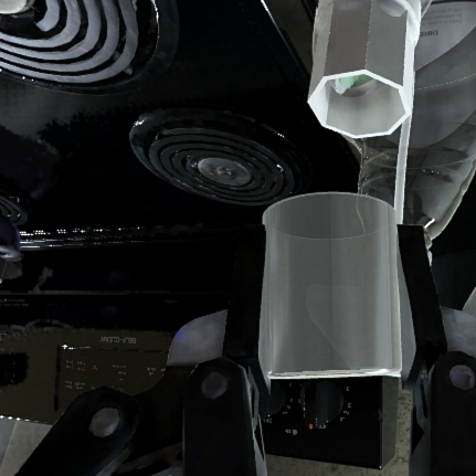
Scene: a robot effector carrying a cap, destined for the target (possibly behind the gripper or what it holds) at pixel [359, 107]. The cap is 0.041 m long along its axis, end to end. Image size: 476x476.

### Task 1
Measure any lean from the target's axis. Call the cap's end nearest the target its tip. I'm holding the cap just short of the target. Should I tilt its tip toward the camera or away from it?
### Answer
Away from the camera.

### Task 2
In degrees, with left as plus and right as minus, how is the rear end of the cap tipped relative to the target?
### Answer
-8°

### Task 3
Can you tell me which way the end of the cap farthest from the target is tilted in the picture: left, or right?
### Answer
Right

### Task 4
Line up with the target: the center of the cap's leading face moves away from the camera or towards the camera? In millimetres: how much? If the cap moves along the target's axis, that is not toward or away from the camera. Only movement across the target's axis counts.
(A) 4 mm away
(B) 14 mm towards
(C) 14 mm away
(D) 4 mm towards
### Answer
D

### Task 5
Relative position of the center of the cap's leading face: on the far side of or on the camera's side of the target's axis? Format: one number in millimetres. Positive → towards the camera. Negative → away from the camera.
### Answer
-4

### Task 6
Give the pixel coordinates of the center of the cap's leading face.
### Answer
(329, 219)

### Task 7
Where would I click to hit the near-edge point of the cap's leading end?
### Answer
(332, 191)

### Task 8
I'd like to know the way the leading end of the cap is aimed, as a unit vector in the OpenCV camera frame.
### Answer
[-0.04, -0.96, 0.28]

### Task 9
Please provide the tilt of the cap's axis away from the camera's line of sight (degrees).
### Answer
69

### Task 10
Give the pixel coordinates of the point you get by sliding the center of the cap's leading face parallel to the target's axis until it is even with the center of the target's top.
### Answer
(342, 114)

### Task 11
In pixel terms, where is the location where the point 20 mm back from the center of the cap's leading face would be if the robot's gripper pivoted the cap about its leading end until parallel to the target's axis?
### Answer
(321, 290)
